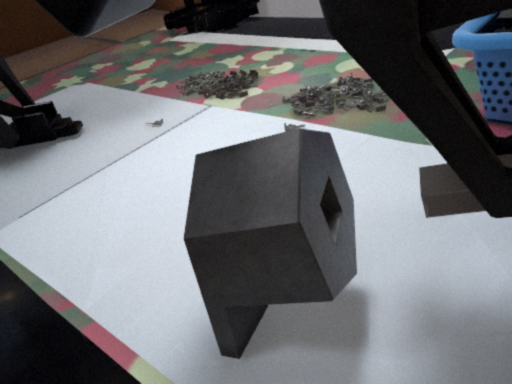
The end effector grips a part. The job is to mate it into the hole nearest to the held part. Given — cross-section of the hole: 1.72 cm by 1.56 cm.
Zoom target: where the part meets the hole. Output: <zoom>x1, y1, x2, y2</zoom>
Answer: <zoom>260, 130, 480, 350</zoom>
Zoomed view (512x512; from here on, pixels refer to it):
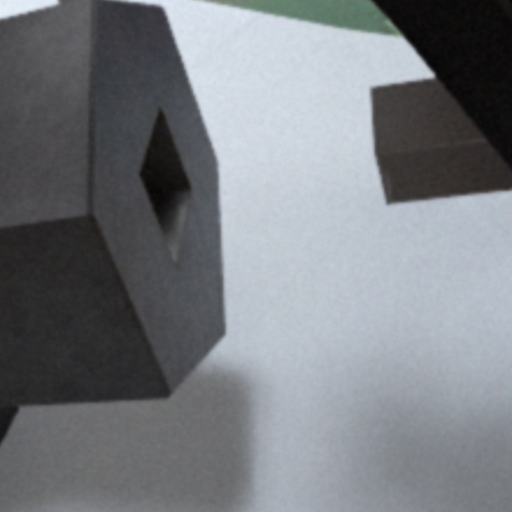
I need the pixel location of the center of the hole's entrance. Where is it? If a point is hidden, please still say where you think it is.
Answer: [167, 182]
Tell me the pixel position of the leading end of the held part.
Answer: [377, 145]
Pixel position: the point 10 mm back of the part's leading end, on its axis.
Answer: [459, 134]
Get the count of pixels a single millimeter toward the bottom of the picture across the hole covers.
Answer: 7.0
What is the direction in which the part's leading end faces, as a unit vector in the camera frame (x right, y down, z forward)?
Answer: [-0.89, 0.14, 0.44]
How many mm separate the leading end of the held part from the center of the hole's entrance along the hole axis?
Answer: 28.1 mm
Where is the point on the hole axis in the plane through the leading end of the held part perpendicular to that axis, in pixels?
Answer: [374, 150]
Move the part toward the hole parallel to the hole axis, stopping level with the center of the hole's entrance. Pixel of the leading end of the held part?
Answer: [176, 177]
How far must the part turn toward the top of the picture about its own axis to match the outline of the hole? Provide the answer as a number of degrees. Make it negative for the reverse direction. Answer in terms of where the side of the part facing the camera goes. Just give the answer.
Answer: 12
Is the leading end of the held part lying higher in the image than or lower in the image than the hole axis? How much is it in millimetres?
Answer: 0.6 mm higher
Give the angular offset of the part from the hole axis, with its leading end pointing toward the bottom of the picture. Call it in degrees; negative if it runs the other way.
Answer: -1
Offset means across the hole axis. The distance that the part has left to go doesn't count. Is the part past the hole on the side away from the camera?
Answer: Yes
